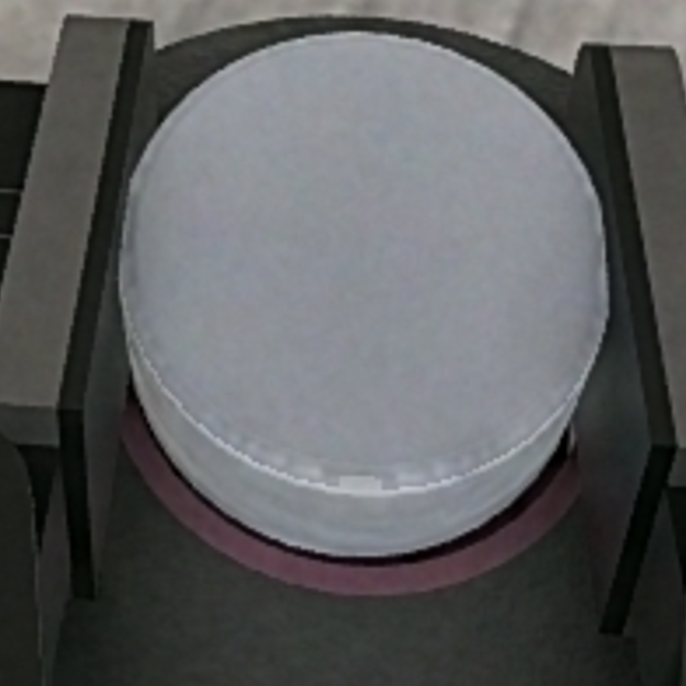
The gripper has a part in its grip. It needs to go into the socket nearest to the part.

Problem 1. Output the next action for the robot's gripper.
Tilt the part's tail end 10.2° further from the camera, pivoting on its leading end. Move the part 1 mm to the right and 1 mm further from the camera. Then slide it straight in.
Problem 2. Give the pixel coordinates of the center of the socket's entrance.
(358, 343)
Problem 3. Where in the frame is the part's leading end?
(352, 328)
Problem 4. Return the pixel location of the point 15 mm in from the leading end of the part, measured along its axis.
(363, 247)
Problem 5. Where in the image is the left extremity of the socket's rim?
(133, 314)
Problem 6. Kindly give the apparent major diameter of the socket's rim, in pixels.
458 px
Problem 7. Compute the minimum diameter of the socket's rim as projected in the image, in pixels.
402 px
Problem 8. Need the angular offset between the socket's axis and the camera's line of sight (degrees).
31.7°
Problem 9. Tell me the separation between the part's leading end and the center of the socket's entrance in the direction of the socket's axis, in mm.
3 mm
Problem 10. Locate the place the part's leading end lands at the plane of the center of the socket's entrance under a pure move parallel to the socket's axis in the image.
(350, 349)
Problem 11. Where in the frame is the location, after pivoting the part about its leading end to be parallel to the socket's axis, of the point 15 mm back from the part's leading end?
(364, 213)
